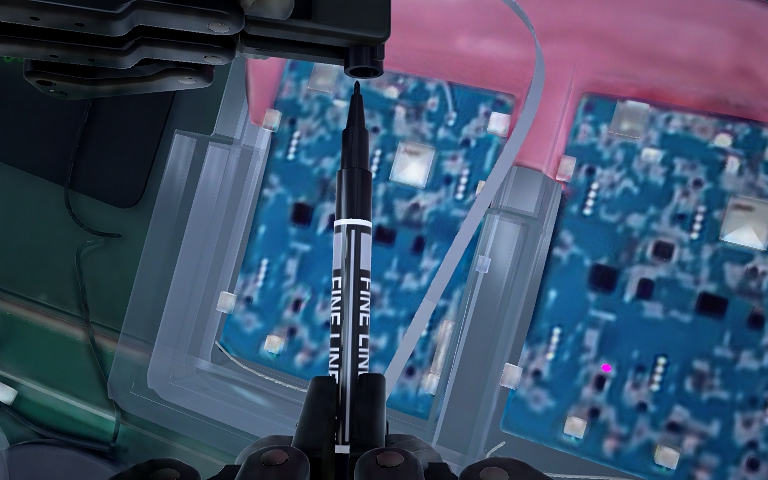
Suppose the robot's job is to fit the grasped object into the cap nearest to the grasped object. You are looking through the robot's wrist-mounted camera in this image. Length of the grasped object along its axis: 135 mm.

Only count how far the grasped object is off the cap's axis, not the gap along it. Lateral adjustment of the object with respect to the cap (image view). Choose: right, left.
Right

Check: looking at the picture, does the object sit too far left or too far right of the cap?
Too far left

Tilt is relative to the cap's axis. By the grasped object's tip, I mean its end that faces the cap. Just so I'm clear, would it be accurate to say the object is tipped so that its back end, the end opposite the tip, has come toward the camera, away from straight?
Yes
